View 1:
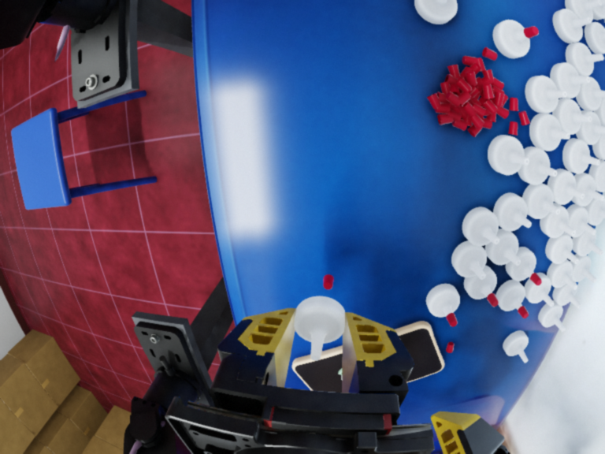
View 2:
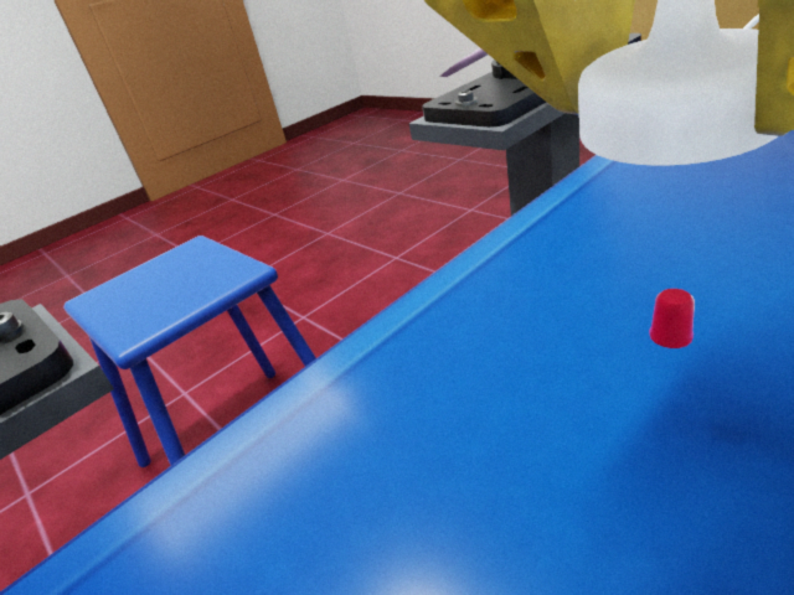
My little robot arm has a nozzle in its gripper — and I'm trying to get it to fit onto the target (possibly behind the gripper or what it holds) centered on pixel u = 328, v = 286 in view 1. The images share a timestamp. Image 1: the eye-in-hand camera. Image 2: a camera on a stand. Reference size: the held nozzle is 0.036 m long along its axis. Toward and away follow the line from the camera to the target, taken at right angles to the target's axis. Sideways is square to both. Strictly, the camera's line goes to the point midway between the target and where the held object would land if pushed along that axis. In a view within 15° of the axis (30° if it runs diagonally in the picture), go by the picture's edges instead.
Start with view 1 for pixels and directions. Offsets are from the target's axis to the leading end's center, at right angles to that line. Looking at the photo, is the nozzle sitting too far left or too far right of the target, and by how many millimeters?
Too far left, 3.1 mm

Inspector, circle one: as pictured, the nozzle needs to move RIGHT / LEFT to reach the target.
Right

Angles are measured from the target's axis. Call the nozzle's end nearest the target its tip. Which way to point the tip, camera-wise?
Away from the camera.

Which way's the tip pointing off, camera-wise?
Toward the camera.
